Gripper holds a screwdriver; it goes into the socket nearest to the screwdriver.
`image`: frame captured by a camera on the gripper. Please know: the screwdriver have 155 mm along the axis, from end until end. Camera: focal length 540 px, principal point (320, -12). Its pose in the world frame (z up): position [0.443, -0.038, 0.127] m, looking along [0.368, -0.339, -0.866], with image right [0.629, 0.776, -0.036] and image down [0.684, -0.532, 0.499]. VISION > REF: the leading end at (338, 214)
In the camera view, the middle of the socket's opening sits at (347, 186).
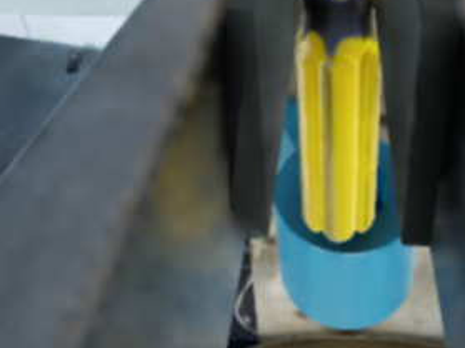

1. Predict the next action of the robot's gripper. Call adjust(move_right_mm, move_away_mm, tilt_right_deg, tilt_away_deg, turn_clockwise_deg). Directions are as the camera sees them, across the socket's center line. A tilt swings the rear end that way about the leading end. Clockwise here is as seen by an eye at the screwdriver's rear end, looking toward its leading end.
adjust(2.1, 11.0, 0, -3, 0)
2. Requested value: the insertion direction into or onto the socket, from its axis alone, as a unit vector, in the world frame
[0.79, -0.62, 0.00]
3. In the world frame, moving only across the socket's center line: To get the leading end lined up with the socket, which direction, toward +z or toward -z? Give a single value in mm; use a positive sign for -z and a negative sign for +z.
+11
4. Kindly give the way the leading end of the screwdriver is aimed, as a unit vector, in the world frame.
[0.79, -0.61, 0.05]
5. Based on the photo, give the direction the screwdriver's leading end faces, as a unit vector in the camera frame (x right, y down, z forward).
[0.02, 0.89, 0.46]
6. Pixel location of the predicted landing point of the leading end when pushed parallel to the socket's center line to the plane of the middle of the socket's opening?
(338, 224)
